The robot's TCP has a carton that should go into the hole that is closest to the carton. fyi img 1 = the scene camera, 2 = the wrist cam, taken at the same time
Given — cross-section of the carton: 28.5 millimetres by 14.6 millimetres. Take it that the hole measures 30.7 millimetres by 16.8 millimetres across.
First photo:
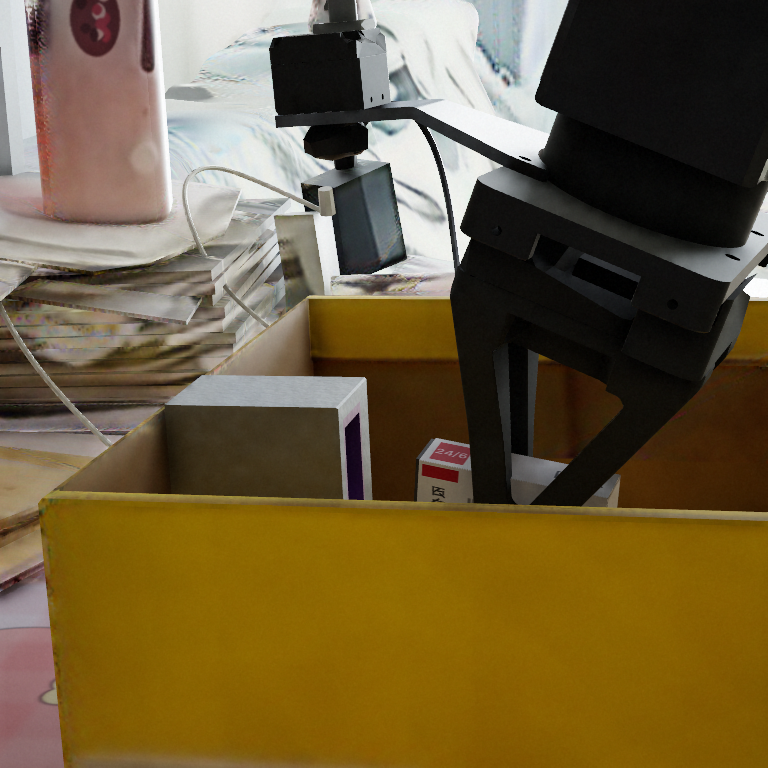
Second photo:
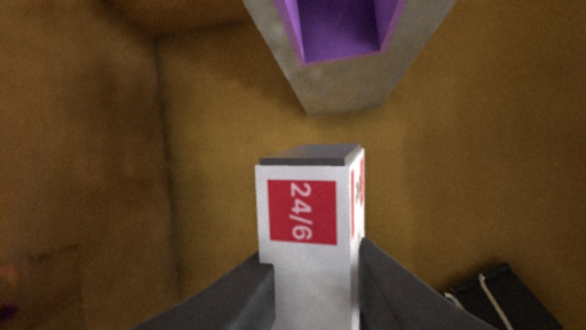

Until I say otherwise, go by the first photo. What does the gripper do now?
Swing the carton's tail end 10° toward the top of the picture and 3° to the far side, pivoting on its leading end. Roll it 9° clockwise, as seen from its tail end. Move the carton 5.5 mm toward the top of the picture and 5.4 mm to the far side. Then push it straight in.
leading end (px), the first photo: (421, 493)
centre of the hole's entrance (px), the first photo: (354, 471)
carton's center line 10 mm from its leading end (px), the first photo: (455, 500)
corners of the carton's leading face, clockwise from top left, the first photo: (432, 436), (427, 526), (410, 550), (415, 459)
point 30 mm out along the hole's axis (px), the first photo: (458, 474)
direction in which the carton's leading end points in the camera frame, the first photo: [-0.94, -0.18, 0.29]
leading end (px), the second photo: (319, 149)
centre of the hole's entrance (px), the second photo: (342, 27)
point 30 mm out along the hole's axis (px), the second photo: (364, 196)
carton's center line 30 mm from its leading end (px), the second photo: (322, 297)
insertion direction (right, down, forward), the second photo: [-0.12, -0.99, 0.02]
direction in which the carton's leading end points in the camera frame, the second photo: [-0.03, -0.99, -0.13]
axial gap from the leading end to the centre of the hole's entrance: 20.6 mm
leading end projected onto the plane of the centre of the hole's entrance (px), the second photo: (306, 42)
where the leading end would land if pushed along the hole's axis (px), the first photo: (349, 491)

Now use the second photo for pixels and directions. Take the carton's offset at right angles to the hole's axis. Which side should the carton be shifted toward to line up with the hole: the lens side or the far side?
the lens side
